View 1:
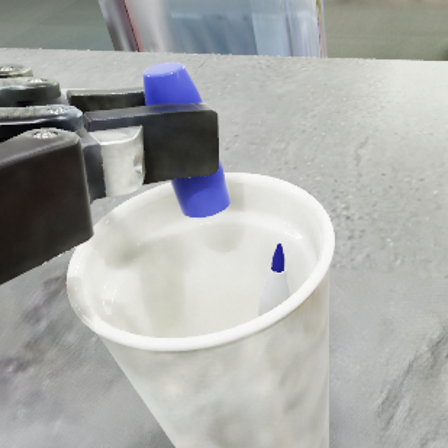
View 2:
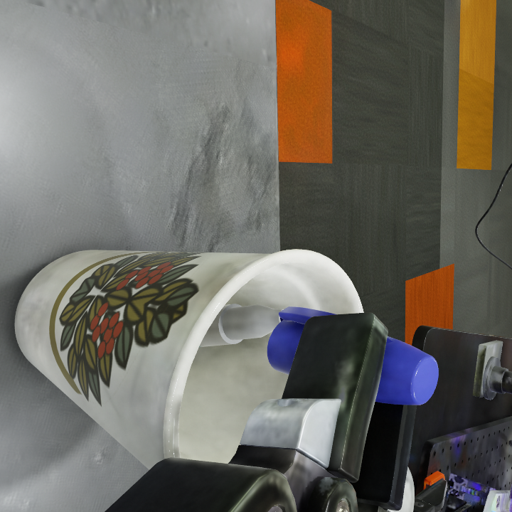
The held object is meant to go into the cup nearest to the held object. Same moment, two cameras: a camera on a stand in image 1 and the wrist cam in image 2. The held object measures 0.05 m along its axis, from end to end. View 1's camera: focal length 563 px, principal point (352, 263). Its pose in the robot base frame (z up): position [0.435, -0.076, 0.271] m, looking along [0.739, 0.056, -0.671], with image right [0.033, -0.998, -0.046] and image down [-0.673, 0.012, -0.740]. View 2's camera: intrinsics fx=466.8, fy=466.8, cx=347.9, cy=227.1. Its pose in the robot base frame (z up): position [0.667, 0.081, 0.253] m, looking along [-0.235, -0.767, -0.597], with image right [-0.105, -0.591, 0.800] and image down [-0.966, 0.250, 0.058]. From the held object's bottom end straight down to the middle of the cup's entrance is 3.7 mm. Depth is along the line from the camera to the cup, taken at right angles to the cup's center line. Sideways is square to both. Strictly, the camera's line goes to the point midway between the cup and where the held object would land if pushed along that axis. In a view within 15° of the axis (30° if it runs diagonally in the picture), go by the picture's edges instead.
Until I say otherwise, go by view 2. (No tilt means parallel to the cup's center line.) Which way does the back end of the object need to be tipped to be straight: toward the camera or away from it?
The back end needs to be tipped away from the camera.
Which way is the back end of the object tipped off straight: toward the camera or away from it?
The back end is tipped toward the camera.
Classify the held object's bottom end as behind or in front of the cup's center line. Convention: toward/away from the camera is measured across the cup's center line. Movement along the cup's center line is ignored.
In front
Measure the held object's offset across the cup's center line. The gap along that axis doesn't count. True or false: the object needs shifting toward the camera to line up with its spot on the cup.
False
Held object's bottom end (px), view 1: (206, 205)
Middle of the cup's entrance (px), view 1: (203, 243)
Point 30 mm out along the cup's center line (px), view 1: (181, 169)
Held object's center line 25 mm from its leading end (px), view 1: (186, 143)
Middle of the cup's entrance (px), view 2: (292, 385)
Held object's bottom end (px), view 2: (288, 343)
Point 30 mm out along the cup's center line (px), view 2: (366, 412)
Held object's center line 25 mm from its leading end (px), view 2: (349, 360)
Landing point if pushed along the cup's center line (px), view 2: (280, 341)
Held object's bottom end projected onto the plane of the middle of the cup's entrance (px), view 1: (208, 213)
